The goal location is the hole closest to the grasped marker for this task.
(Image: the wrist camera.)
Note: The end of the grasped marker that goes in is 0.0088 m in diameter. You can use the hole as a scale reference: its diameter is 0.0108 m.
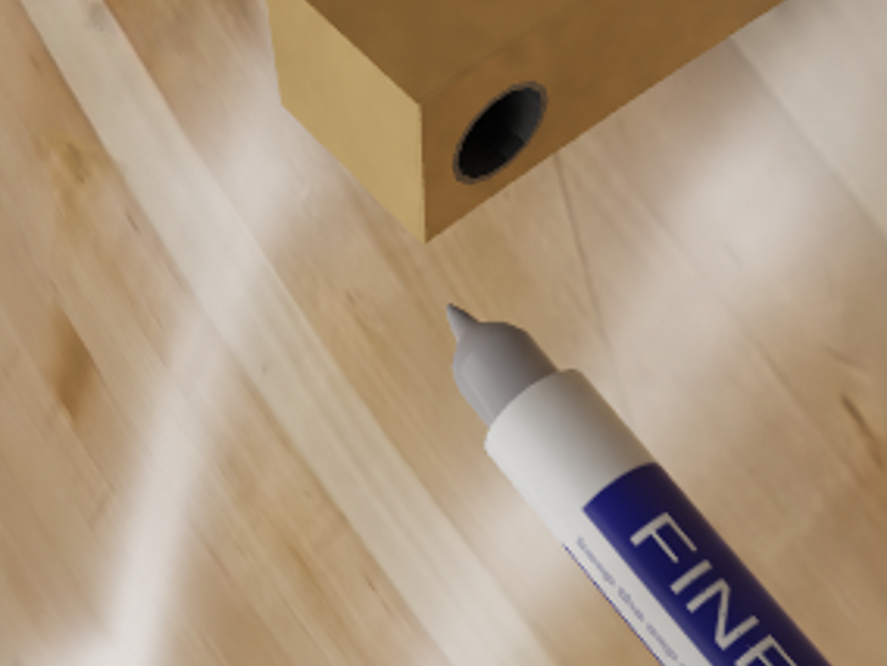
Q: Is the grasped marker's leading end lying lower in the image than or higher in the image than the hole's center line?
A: Lower
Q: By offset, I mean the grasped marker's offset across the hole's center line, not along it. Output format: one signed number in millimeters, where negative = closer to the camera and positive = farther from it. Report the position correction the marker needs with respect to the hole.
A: -6.7
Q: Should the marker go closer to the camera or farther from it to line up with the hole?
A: Closer
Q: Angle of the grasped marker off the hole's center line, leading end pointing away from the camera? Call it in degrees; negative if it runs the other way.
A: 4
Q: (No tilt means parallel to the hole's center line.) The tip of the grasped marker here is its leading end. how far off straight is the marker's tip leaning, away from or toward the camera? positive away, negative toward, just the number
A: +4°
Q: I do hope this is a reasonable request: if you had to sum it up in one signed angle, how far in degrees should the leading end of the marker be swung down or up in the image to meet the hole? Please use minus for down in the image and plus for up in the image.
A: -6°
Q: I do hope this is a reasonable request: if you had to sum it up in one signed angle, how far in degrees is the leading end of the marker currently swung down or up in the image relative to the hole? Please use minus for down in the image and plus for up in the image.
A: +6°
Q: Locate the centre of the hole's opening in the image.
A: (500, 133)
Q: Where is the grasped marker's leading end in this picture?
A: (448, 306)
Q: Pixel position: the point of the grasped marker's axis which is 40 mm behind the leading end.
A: (702, 615)
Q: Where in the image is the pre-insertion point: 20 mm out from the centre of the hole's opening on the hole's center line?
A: (645, 263)
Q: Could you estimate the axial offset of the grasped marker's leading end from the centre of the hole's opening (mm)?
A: 5.3 mm
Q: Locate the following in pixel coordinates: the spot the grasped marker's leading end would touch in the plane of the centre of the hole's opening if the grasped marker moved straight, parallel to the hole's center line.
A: (414, 272)
